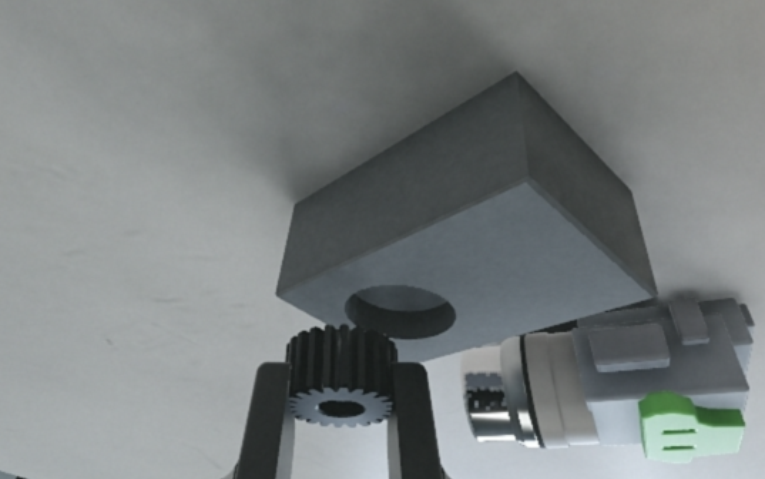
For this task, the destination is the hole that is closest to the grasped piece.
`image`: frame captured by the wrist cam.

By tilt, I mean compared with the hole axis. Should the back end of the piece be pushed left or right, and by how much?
Left, 6°
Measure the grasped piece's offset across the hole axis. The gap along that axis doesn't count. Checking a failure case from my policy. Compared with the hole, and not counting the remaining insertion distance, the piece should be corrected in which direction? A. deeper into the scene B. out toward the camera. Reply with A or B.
A
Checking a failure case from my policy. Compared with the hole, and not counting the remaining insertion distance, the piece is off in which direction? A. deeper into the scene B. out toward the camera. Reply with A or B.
B
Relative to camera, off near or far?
Near
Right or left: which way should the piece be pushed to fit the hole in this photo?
It should be pushed to the right.
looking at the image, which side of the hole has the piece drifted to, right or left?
left
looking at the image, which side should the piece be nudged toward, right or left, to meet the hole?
right
